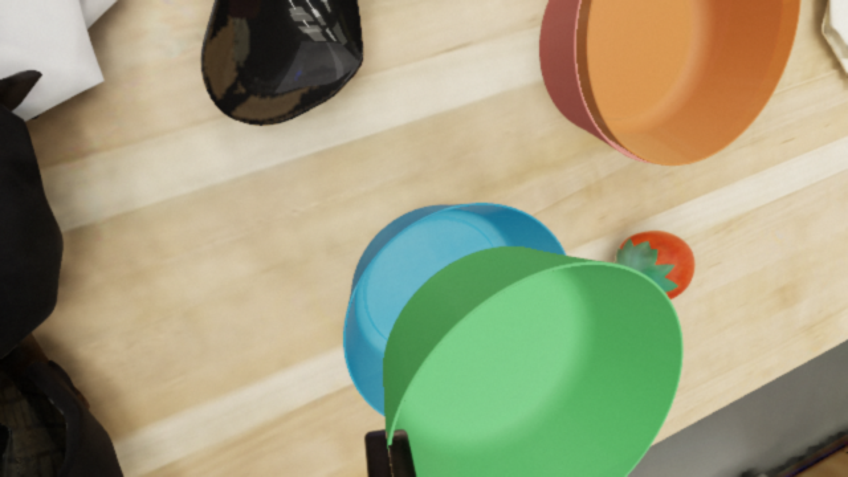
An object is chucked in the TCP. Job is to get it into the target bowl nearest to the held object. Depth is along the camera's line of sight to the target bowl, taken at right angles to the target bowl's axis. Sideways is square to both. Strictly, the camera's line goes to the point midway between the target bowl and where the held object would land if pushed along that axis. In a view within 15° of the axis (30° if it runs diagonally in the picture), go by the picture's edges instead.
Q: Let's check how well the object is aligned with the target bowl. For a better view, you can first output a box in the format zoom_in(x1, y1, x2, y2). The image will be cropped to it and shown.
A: zoom_in(290, 87, 680, 477)
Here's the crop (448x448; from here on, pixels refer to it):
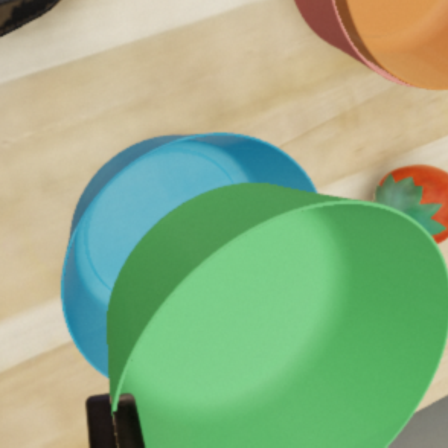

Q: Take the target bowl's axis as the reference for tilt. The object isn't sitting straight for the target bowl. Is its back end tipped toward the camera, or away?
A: Away

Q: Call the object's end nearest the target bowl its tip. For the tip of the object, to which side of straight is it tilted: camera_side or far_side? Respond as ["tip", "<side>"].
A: ["tip", "camera_side"]

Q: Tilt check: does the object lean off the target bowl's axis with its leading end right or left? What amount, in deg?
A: 0°
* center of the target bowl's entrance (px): (204, 272)
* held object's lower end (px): (225, 298)
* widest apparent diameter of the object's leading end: 250 px
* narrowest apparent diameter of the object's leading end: 188 px
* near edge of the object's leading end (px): (157, 219)
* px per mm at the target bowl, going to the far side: 1.9
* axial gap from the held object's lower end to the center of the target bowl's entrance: 20 mm
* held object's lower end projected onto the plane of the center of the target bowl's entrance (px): (205, 274)
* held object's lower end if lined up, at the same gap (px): (225, 296)
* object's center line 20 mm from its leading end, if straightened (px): (251, 327)
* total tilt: 3°
